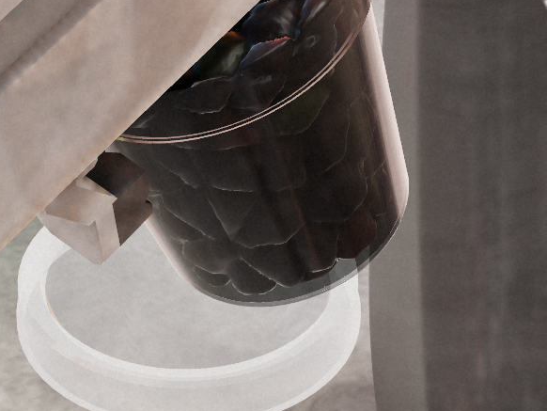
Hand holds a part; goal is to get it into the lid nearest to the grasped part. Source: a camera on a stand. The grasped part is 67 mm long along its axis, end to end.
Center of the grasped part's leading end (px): (288, 215)
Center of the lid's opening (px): (187, 272)
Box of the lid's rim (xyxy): [41, 184, 334, 368]
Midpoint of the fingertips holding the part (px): (226, 101)
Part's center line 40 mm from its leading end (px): (229, 74)
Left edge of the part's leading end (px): (169, 241)
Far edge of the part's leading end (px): (281, 130)
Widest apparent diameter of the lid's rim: 294 px
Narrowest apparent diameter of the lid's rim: 183 px
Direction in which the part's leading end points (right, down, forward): [0.34, 0.67, 0.66]
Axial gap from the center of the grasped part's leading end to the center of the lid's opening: 9 mm
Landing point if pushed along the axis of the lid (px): (287, 249)
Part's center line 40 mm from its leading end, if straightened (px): (289, 50)
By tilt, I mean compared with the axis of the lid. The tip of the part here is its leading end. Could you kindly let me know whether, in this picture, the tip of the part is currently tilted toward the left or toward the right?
The tip is tilted toward the right.
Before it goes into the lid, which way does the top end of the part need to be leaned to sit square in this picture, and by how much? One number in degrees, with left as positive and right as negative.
-17°
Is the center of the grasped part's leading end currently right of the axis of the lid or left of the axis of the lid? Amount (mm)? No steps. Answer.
Right, 20 mm
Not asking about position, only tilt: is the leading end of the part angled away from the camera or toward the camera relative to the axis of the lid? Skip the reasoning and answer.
Away
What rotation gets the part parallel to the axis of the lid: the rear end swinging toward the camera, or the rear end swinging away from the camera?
Away
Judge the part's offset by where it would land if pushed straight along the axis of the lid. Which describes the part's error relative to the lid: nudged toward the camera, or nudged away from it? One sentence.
It's nudged away from the camera.
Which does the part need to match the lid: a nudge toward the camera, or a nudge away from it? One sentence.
It needs a nudge toward the camera.
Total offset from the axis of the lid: 22 mm
